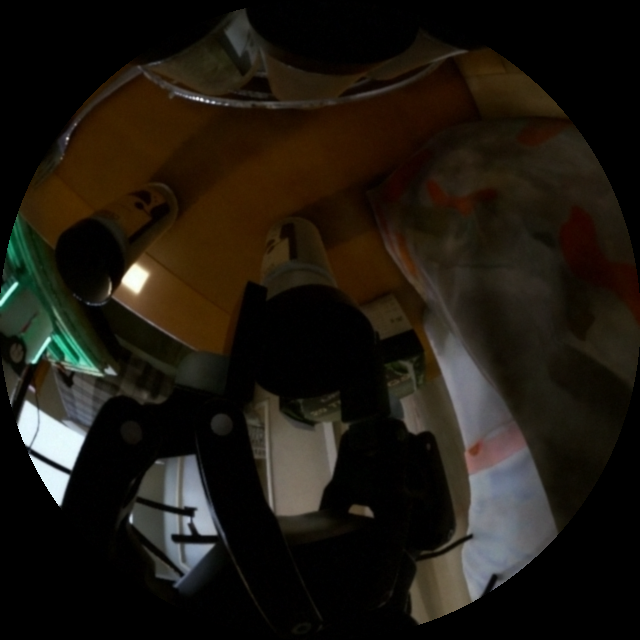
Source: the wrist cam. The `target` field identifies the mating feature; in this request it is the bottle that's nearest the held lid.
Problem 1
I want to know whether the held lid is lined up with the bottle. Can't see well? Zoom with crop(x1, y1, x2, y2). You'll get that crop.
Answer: crop(210, 160, 470, 420)
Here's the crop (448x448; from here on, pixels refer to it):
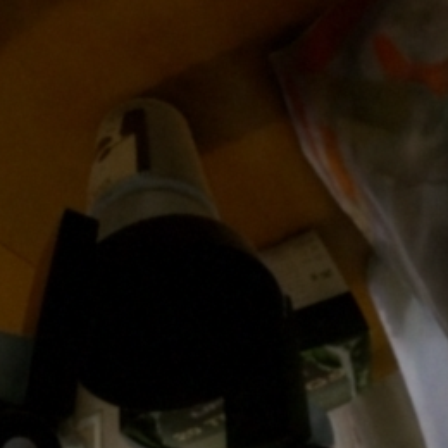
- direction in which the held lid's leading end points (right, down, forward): [-0.25, -0.56, 0.79]
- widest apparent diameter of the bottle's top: 140 px
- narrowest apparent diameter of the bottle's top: 108 px
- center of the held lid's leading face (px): [168, 307]
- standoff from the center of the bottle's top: 35.0 mm
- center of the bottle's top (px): [153, 242]
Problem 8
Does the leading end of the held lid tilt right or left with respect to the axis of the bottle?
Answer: left
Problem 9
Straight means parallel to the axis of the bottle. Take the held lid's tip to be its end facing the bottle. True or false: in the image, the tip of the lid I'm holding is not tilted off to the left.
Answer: False
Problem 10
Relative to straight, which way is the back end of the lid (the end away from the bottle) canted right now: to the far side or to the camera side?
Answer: Camera side
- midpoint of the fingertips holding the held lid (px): [170, 271]
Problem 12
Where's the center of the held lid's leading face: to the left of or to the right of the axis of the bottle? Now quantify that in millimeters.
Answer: right, 1.9 mm
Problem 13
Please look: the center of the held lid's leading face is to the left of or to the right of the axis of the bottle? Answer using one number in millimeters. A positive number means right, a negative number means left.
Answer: 1.9
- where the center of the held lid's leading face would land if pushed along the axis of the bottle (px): [156, 213]
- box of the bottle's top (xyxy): [82, 181, 221, 291]
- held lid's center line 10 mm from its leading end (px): [179, 338]
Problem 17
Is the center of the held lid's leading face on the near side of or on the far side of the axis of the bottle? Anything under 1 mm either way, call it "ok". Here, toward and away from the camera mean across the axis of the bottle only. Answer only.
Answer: near side
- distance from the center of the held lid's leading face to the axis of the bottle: 10.8 mm
